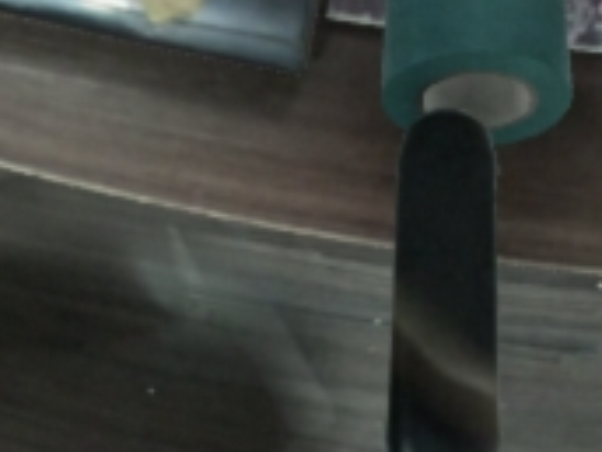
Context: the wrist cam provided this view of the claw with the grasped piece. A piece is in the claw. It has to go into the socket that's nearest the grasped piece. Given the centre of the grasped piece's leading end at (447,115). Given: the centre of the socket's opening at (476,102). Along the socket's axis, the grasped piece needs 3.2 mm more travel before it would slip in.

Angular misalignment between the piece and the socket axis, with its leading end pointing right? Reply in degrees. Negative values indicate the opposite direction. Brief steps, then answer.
Leading end at (447,115)
50 mm back along its center line: (444,365)
If it were straight, that would be at (444,365)
The difference has a component of 0.2 px right
At about 6.06 px/mm, that's 0.2 / 6.06 = 0.0 mm
Its tail end leans asin(0.0 / 50) = 0° that way
Final answer: 0
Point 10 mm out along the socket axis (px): (477,147)
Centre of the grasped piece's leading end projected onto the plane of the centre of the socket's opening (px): (447,100)
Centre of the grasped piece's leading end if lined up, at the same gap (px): (477,116)
